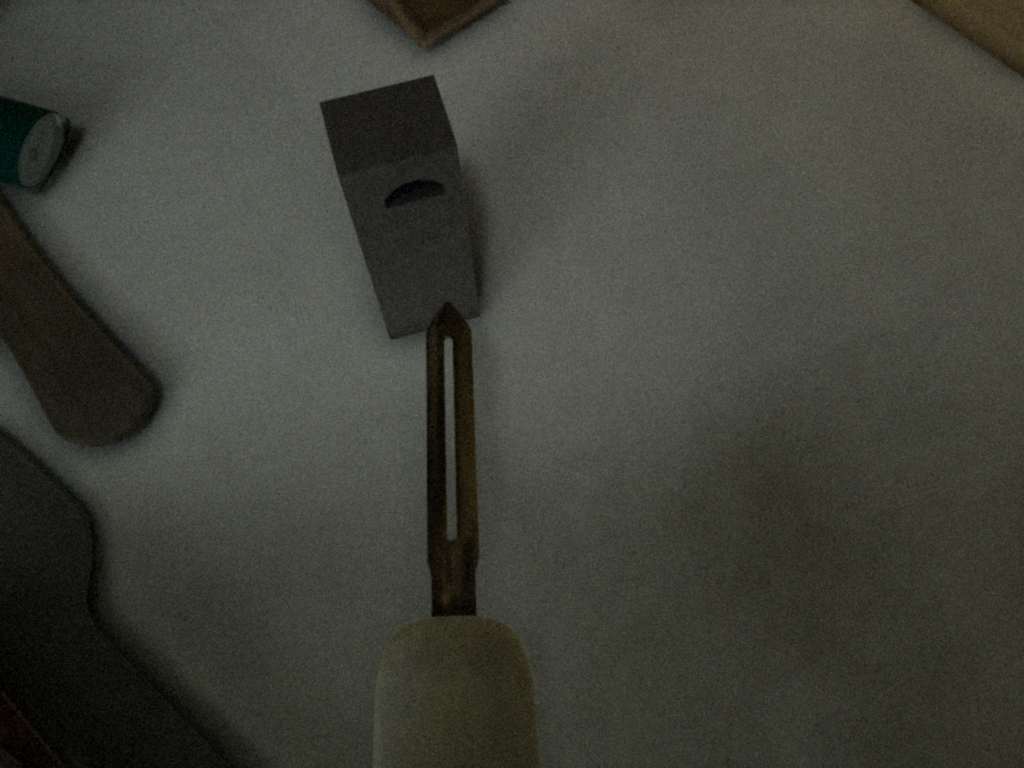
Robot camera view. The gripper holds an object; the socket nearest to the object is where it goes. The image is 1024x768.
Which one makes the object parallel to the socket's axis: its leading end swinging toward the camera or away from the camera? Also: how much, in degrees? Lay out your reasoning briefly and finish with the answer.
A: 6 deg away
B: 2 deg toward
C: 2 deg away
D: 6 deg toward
If it were straight, the object would be seen about 59° from end-on
It's seen about 57° from end-on
Its rear end leans 59 - 57 = 2° toward the camera, so its leading end points away from the camera
Answer: B
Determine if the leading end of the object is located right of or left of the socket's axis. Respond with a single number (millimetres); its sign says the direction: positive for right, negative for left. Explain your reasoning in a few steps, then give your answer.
Leading end at (447, 302), socket at (413, 191)
Gap along the axis ≈ 31.3 mm
Pushed straight in, it lands at (414, 191)
Its miss has a component of 0.7 px right
Scale that way ≈ 4.29 px/mm
Offset = 0.7 / 4.29 = 0.2 mm
Answer: +0.2
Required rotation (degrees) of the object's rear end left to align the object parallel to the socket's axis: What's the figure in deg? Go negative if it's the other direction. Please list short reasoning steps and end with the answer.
Leading end at (447, 302)
50 mm back along its center line: (451, 520)
If it were straight, that would be at (510, 512)
The difference has a component of 58.6 px left
At about 5.14 px/mm, that's 58.6 / 5.14 = 11.4 mm
Its rear end leans asin(11.4 / 50) = 13° that way, so its leading end points right
Answer: -13
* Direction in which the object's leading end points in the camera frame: [-0.05, -0.89, 0.46]
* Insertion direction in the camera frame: [-0.28, -0.86, 0.43]
